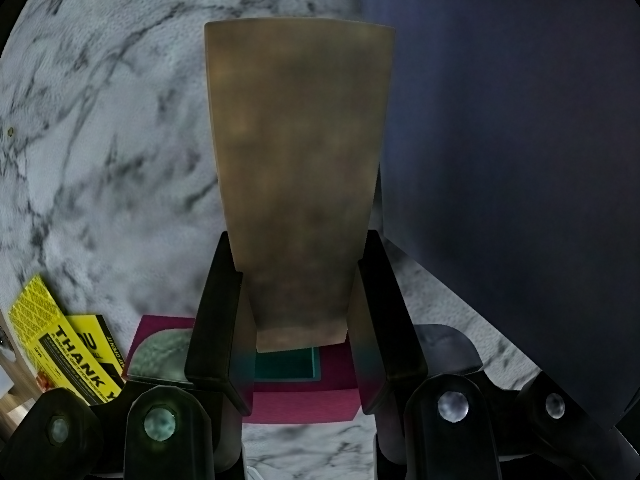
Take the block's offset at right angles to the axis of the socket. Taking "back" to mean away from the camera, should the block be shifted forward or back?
forward
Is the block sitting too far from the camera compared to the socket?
Yes
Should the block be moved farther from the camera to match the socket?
No
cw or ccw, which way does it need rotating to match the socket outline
cw
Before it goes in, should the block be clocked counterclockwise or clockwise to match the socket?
clockwise
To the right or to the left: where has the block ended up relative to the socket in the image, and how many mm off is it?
To the right, 10 mm
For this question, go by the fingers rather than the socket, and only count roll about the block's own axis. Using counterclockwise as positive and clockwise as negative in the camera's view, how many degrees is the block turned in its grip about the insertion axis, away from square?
+6.0°
